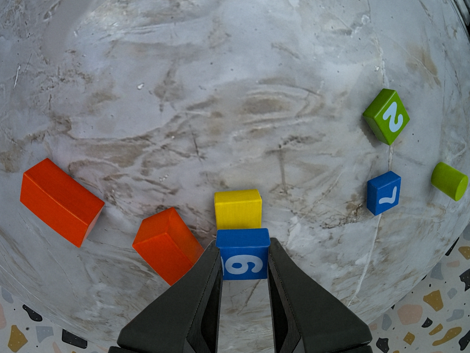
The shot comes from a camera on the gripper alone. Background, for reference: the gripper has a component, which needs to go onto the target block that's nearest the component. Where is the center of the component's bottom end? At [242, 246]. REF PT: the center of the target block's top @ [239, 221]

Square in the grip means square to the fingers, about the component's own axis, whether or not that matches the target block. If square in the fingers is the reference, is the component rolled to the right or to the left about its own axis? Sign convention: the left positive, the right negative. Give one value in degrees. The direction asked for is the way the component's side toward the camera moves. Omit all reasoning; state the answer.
-0.6
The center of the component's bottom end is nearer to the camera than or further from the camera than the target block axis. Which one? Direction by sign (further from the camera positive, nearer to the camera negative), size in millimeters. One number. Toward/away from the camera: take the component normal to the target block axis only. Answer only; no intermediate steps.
+5.9
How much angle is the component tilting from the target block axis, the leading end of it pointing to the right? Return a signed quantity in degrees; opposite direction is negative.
+6.1
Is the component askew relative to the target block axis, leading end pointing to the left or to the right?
Right
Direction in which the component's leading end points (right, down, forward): [0.01, -0.44, 0.90]
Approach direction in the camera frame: [-0.10, -0.41, 0.90]
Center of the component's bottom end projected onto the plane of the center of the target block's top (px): [239, 228]
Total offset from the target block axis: 6.0 mm
